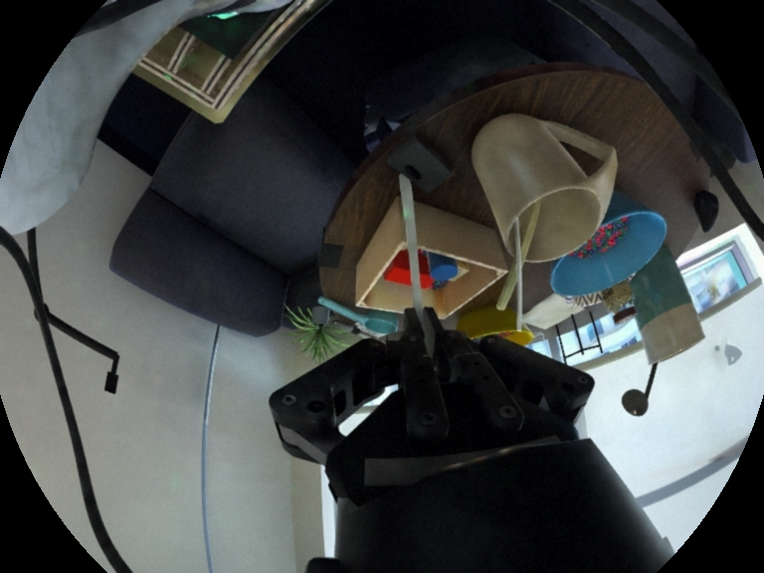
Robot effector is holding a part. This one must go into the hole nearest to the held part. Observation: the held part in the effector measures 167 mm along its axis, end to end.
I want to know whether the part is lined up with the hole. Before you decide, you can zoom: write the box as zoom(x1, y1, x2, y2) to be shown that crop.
zoom(350, 140, 450, 240)
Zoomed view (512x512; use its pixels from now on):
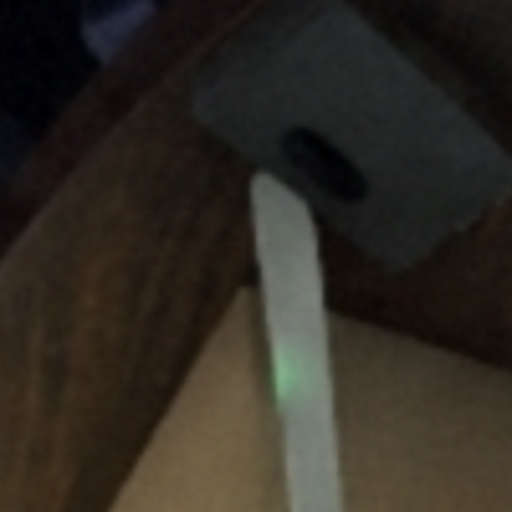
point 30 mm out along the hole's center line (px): (344, 278)
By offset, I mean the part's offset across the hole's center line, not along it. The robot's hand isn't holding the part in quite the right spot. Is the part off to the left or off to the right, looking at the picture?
It's off to the left.
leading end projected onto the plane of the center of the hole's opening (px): (280, 186)
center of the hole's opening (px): (324, 165)
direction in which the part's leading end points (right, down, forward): [-0.02, -0.89, 0.45]
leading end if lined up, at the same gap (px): (325, 170)
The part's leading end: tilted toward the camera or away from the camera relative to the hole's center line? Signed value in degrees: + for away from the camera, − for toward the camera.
-4
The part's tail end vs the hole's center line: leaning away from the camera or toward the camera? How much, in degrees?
away, 4 deg
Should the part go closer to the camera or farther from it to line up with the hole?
Closer
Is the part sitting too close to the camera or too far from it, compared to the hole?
Too far
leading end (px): (280, 191)
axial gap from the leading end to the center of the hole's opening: 1.4 mm
